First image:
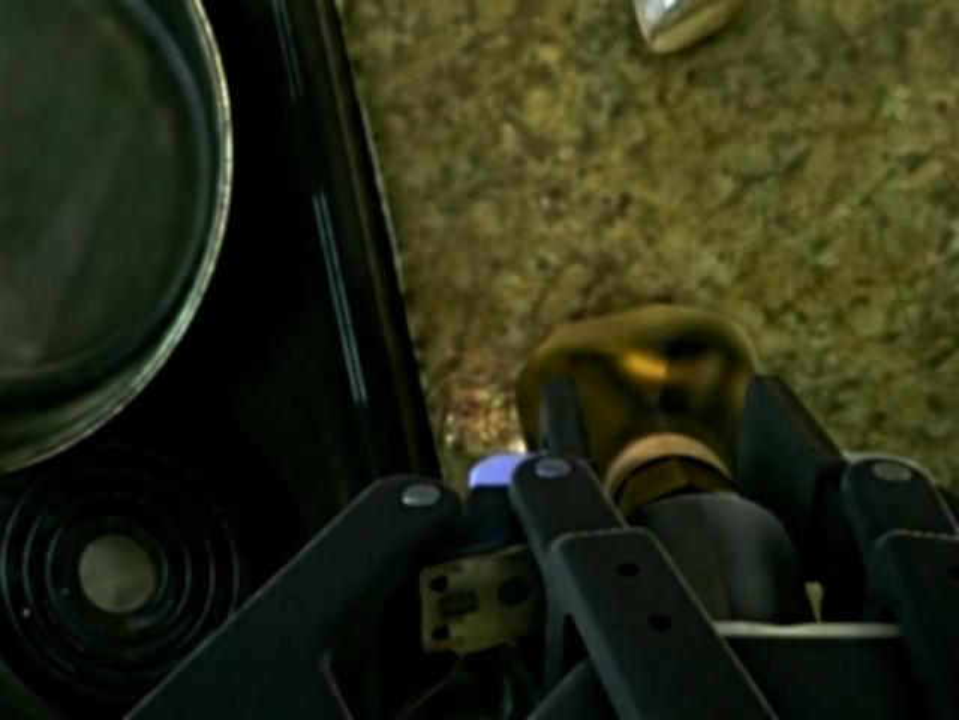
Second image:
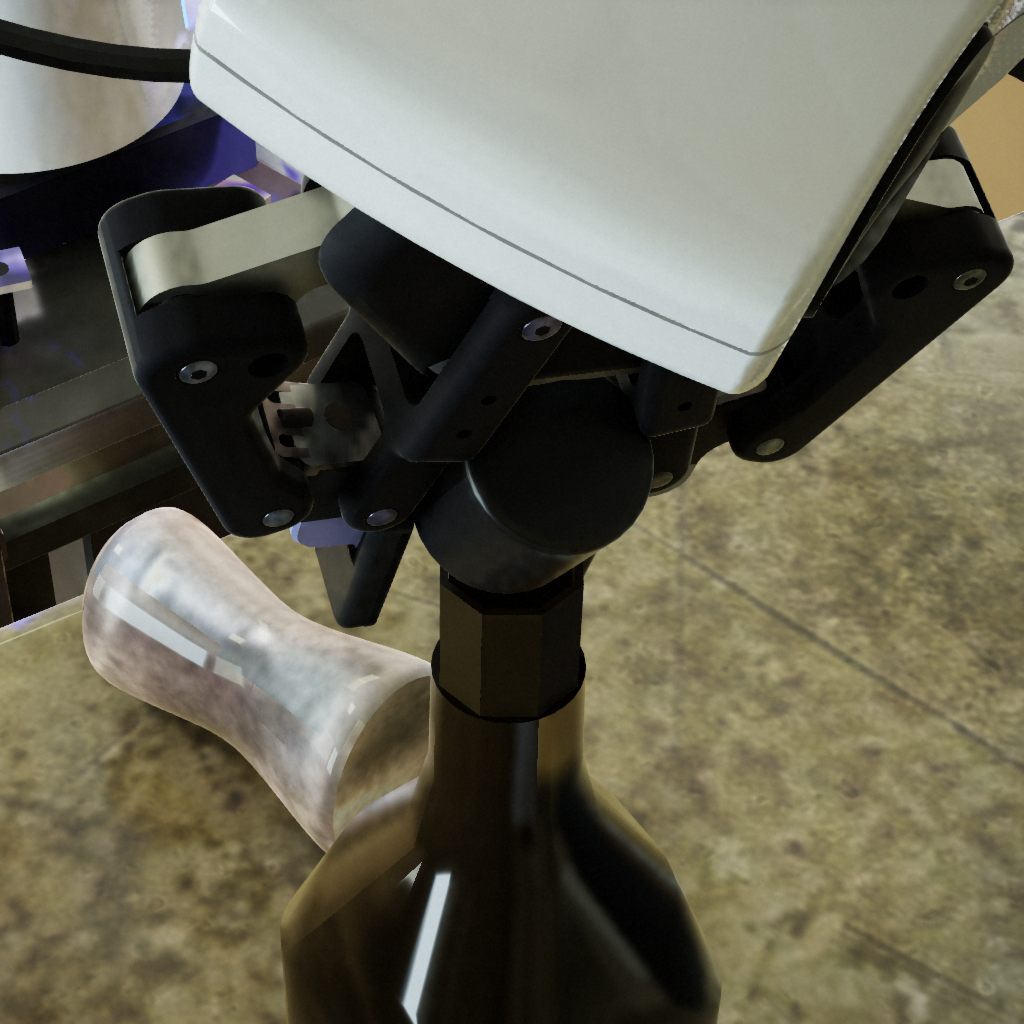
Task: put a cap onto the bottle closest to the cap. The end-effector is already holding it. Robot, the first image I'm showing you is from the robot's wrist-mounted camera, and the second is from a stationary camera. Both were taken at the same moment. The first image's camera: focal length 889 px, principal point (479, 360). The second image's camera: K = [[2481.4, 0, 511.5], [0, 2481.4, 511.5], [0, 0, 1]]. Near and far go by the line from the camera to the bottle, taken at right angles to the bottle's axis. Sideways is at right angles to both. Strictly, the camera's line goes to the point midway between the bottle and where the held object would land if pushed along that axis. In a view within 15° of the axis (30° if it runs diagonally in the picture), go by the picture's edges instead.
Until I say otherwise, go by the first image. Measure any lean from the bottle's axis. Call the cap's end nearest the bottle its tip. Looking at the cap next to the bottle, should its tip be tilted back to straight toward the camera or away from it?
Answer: Its tip should be tilted back away from the camera.

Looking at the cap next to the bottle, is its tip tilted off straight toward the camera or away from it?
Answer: Its tip is tilted off toward the camera.

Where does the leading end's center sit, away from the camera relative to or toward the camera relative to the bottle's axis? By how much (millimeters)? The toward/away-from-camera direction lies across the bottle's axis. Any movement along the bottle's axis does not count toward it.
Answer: Toward, 3.9 mm
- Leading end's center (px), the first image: (690, 554)
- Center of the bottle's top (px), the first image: (691, 557)
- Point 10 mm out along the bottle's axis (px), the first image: (697, 575)
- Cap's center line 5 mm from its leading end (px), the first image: (696, 580)
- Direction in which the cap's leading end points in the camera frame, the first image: [0.01, -0.63, 0.77]
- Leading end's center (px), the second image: (498, 503)
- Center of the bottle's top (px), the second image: (511, 562)
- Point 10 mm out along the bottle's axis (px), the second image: (513, 520)
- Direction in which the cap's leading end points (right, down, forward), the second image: [-0.30, 0.23, 0.93]
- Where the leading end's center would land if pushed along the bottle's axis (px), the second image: (497, 549)
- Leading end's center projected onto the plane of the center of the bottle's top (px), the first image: (683, 536)
